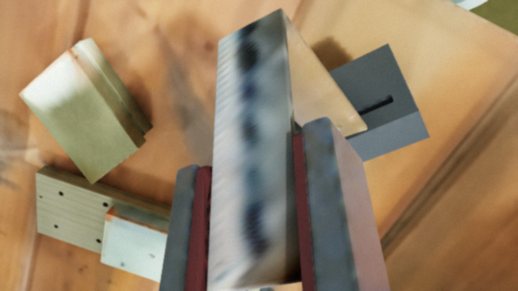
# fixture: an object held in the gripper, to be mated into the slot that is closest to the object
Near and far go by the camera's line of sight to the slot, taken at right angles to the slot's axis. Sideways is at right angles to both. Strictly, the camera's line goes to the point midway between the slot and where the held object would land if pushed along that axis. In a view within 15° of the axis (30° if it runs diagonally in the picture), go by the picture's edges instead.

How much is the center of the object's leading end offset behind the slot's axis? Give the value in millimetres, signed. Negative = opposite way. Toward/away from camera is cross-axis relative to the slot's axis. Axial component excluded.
-8.7

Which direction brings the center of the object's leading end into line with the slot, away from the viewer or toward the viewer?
away

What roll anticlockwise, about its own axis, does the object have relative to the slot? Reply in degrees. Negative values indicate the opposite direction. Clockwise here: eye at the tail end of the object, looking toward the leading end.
-6

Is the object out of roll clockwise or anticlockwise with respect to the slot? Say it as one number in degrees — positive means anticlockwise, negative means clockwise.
-6

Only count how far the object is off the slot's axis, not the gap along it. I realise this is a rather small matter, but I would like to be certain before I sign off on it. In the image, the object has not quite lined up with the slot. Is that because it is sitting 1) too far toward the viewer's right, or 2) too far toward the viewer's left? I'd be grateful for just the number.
2

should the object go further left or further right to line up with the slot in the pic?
further right

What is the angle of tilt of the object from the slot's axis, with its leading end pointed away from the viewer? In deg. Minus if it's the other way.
-1

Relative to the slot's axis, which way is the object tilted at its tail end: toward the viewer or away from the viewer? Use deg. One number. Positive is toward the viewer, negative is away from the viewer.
-1

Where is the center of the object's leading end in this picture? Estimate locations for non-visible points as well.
(342, 135)

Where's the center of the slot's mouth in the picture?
(366, 108)

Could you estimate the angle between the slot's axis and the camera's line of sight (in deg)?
37

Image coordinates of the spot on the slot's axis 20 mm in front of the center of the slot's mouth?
(349, 79)

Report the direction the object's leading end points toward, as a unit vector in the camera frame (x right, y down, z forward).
[0.53, 0.44, 0.73]

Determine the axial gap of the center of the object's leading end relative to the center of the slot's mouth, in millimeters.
5.9

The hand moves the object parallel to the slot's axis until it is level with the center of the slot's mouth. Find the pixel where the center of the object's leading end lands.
(347, 142)

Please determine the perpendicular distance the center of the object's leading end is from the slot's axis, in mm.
15.6
